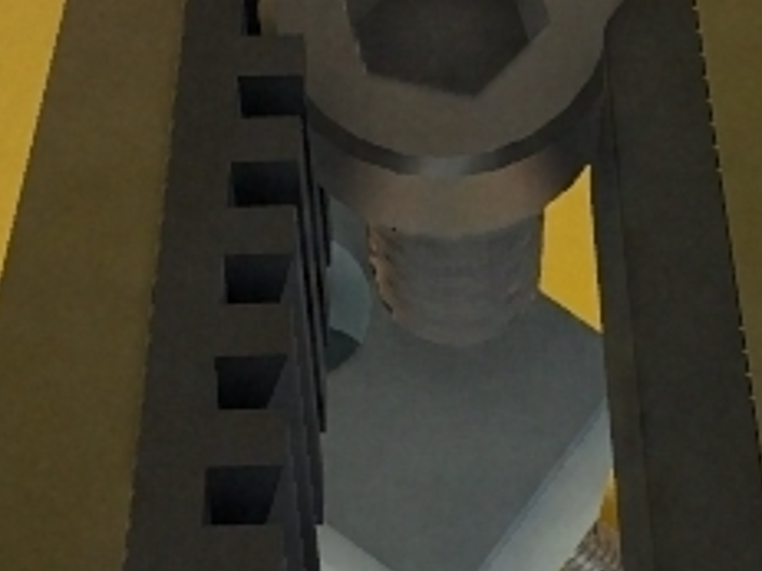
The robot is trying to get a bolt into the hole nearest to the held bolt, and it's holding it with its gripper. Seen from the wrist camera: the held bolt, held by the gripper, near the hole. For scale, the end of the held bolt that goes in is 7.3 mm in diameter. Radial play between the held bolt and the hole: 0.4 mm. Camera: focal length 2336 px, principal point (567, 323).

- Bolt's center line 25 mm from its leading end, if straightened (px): (455, 37)
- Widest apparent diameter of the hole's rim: 162 px
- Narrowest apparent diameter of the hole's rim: 152 px
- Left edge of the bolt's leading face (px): (373, 278)
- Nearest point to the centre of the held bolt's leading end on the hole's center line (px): (263, 193)
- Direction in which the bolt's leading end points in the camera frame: [-0.03, 0.27, 0.96]

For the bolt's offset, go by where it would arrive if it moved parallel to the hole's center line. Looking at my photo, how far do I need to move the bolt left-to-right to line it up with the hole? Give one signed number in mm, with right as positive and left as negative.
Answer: -8 mm

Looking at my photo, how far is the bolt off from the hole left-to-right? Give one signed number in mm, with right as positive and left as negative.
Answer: +8 mm
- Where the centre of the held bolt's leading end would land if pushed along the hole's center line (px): (458, 370)
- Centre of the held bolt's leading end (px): (457, 267)
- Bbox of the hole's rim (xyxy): [210, 229, 371, 383]

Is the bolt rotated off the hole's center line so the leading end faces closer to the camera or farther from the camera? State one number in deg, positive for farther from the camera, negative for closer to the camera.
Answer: 0
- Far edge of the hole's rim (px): (281, 230)
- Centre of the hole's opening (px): (291, 305)

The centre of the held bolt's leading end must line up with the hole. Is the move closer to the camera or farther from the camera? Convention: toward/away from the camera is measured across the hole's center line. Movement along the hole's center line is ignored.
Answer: Farther

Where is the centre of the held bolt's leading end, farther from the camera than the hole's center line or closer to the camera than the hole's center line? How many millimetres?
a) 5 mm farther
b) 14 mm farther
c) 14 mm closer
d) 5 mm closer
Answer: d

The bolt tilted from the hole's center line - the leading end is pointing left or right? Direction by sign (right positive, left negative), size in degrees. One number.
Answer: 1
